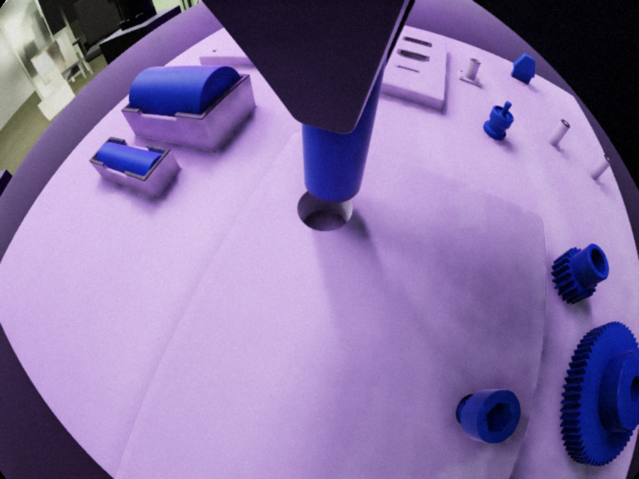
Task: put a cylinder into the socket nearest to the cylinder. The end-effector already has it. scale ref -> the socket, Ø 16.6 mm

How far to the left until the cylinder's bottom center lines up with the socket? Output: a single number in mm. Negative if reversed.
+2
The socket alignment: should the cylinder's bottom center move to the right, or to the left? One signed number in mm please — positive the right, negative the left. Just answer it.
-2
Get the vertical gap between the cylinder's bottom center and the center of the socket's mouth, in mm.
10
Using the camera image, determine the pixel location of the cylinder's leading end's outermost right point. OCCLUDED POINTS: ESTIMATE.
[361, 182]
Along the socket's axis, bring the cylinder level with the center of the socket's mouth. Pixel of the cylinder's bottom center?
[331, 202]
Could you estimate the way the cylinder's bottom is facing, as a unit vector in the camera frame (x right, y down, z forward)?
[-0.01, 0.47, 0.88]
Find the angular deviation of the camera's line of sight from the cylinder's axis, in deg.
40.4
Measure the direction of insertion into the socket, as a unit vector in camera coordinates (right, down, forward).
[0.01, 0.47, 0.88]
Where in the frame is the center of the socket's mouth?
[324, 207]
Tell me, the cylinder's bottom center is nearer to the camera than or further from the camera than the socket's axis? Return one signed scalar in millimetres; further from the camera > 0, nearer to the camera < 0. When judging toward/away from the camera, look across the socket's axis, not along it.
+2
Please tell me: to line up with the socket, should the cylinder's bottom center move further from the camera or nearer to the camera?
nearer
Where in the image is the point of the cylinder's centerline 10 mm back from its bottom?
[334, 155]
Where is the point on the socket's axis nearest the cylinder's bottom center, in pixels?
[325, 186]
